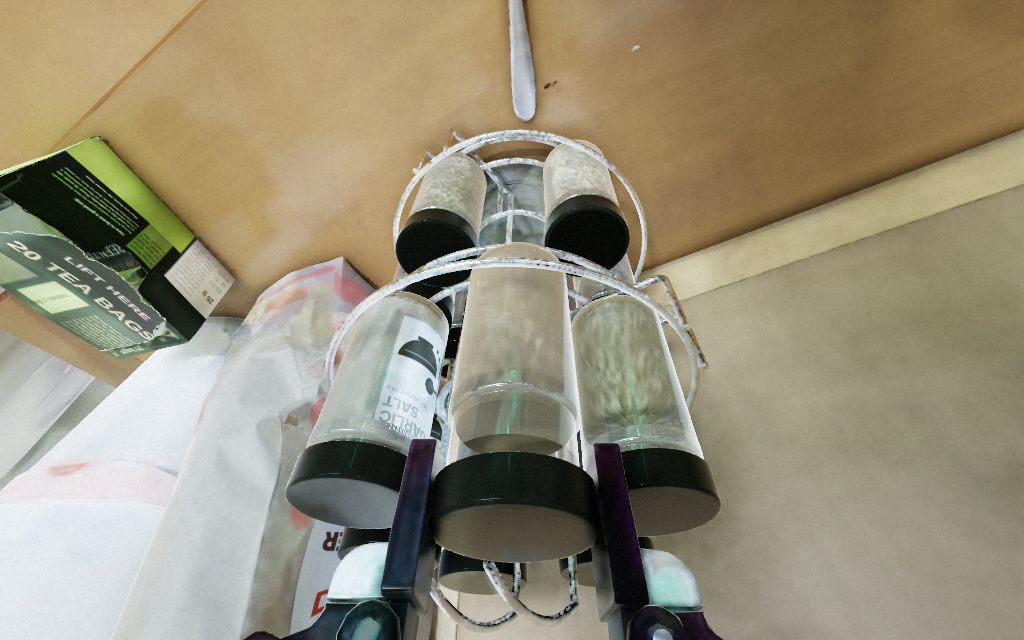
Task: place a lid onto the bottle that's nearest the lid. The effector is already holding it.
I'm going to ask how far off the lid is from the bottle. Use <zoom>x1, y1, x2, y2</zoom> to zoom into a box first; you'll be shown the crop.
<zoom>360, 350, 620, 610</zoom>
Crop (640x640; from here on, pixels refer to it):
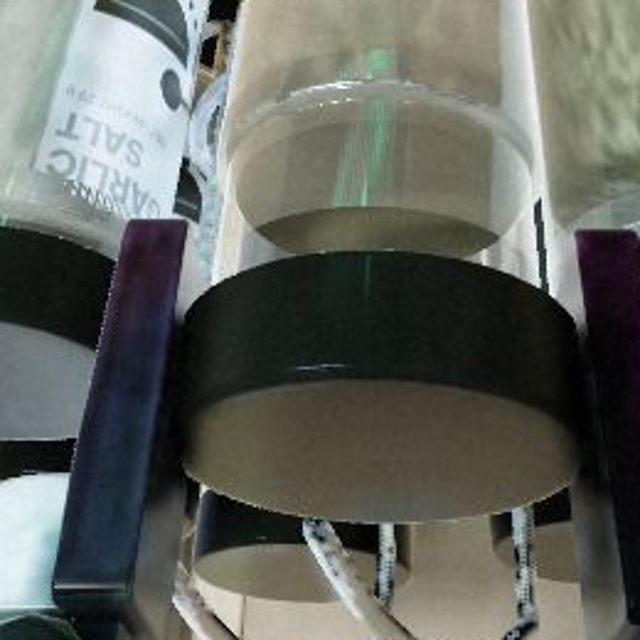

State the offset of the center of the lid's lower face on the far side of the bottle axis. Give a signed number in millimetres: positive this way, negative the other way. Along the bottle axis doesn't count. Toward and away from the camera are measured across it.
-2

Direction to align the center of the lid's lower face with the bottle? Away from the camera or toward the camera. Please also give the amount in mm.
Away, 2 mm

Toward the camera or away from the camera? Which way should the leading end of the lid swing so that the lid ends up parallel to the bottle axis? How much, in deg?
0°

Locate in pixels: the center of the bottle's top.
(378, 204)

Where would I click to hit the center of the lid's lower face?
(379, 345)

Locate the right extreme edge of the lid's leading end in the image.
(577, 351)

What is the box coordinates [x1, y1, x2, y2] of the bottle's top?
[235, 120, 520, 272]

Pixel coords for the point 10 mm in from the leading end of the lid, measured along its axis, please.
(377, 437)

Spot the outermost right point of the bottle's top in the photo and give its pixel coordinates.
(522, 208)

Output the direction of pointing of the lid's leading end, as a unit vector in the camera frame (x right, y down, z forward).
[0.03, -0.70, 0.71]

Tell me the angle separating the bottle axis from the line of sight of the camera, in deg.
59°

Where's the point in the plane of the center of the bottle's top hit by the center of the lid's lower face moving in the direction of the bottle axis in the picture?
(383, 194)

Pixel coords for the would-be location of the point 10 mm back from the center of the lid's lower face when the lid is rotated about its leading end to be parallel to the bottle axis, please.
(377, 437)
